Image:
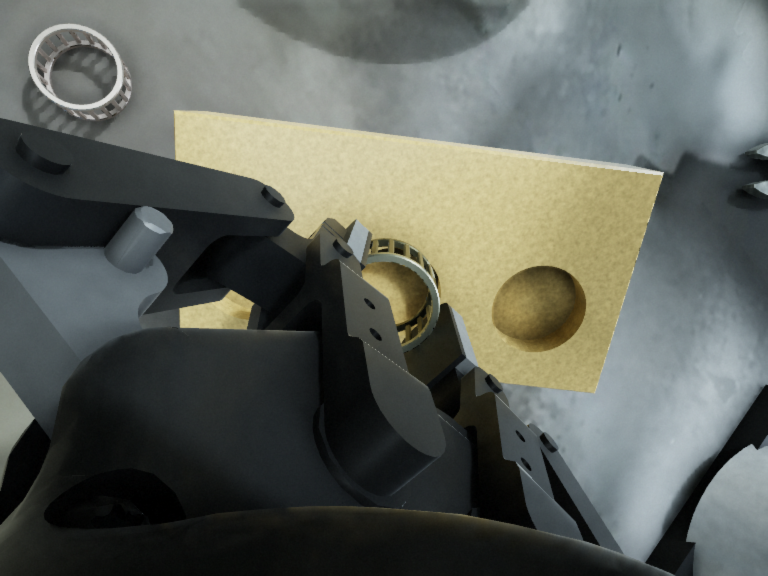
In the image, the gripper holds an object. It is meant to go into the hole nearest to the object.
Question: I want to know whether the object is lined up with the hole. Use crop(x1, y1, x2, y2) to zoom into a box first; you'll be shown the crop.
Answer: crop(290, 150, 520, 380)
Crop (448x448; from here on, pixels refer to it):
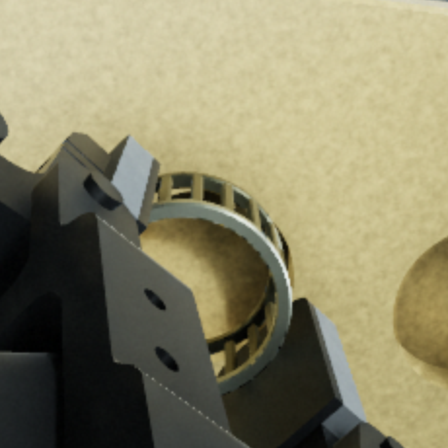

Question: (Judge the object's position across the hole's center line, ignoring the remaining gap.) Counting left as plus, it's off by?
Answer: 2.9 mm

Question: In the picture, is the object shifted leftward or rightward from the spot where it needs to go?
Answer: It's shifted leftward.

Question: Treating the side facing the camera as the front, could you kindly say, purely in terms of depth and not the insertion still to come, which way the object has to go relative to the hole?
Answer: Toward the back

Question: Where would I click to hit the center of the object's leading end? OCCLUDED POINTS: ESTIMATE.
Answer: (185,265)

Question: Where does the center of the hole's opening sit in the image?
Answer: (202,279)

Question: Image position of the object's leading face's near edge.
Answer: (186,170)

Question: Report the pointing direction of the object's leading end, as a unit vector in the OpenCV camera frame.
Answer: [0.03, -0.36, 0.93]

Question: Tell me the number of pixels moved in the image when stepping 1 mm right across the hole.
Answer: 5.2

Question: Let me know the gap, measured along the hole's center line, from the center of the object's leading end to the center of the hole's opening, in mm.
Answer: 16.4

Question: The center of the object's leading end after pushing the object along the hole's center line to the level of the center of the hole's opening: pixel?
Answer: (186,236)

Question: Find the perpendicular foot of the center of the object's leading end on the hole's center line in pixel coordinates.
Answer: (202,312)
